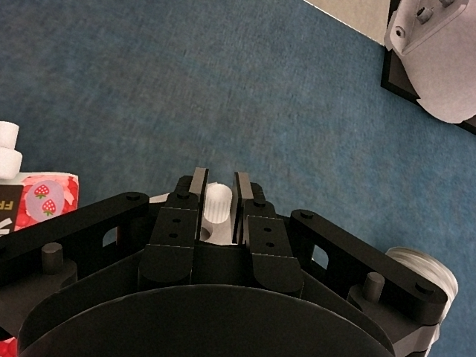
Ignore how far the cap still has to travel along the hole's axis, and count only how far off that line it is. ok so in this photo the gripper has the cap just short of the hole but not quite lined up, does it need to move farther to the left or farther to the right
farther to the left
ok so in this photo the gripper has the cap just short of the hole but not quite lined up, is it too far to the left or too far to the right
too far to the right
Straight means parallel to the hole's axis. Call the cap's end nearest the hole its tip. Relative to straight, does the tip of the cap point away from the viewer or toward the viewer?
toward
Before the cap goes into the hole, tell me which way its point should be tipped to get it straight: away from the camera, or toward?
Away
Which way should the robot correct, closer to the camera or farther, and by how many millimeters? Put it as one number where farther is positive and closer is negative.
+1.3 mm
